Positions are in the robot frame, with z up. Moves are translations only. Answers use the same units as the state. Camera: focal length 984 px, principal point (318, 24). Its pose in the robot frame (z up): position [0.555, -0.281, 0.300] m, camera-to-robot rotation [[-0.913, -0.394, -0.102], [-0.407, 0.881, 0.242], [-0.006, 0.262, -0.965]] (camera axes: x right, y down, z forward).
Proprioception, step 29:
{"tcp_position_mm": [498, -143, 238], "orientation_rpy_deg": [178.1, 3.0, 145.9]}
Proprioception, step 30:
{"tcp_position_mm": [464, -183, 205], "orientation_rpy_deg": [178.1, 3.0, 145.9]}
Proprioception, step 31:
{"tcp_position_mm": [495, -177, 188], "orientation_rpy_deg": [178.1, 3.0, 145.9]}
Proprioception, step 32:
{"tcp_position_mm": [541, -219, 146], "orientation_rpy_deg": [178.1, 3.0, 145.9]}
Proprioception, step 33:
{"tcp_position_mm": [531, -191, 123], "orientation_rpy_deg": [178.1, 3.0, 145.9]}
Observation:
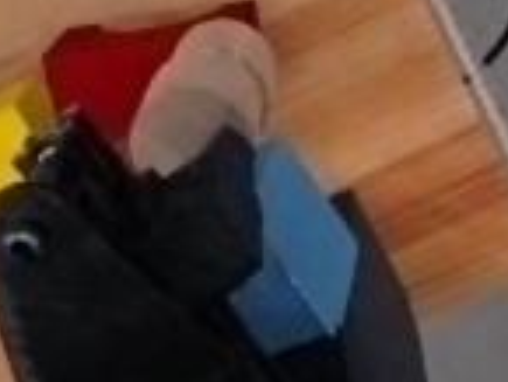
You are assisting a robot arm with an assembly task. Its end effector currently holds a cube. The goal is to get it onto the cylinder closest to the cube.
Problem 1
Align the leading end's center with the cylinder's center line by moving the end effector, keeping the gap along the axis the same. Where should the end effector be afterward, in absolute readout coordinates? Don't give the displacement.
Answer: [549, -189, 123]

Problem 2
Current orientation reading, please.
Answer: [178.1, 3.0, 145.9]

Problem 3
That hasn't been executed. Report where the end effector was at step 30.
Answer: [464, -183, 205]

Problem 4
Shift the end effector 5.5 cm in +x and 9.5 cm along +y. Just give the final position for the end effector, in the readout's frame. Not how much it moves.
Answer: [586, -96, 123]
